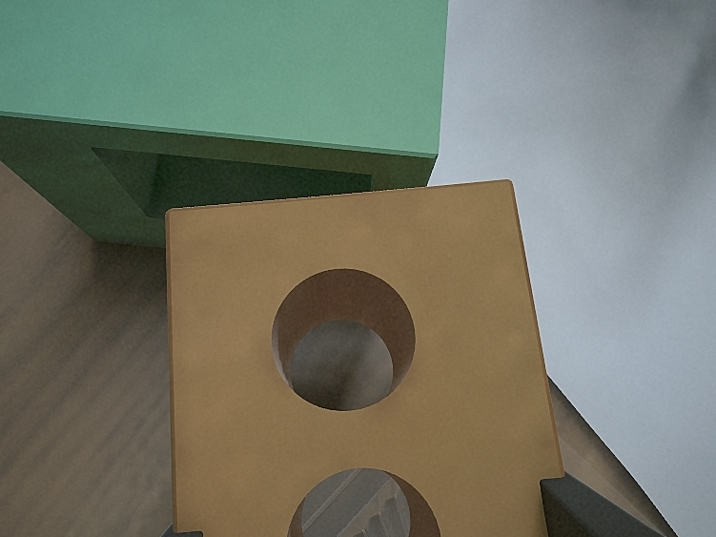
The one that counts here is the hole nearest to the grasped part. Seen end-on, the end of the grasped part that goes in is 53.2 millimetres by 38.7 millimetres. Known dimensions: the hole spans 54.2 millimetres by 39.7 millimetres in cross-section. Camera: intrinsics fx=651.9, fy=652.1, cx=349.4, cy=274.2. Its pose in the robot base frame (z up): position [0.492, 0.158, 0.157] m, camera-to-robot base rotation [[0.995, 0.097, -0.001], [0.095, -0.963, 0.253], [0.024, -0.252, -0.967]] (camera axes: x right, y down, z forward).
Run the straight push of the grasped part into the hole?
Not yet. Tilt the grasped part's tail end 11° to the left and 2° away from the viewer, pivoting on its leading end. Shift the grasped part 19.0 mm to the left and 24.4 mm away from the viewer. Then slide it straight in.
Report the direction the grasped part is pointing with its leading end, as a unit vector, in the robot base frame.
[-0.19, 0.98, -0.01]
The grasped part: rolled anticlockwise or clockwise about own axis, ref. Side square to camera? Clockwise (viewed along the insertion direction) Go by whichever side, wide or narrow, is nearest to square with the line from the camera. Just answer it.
clockwise
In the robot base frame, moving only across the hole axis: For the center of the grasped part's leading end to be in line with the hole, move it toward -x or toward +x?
-x
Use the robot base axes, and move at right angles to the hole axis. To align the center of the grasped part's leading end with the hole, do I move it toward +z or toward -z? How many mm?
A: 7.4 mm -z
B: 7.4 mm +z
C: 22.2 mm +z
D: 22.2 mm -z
D
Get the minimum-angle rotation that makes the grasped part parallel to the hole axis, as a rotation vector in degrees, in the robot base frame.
[1, 0, -11]
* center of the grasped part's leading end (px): (339, 232)
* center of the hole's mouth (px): (246, 199)
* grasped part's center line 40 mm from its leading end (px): (363, 463)
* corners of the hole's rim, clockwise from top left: (89, 146), (376, 174), (365, 239), (147, 217)
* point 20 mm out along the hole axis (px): (233, 288)
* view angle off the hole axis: 70°
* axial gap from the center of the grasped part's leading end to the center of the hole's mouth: 12.9 mm
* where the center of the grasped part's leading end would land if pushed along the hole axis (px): (346, 166)
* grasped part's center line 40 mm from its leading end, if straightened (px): (315, 463)
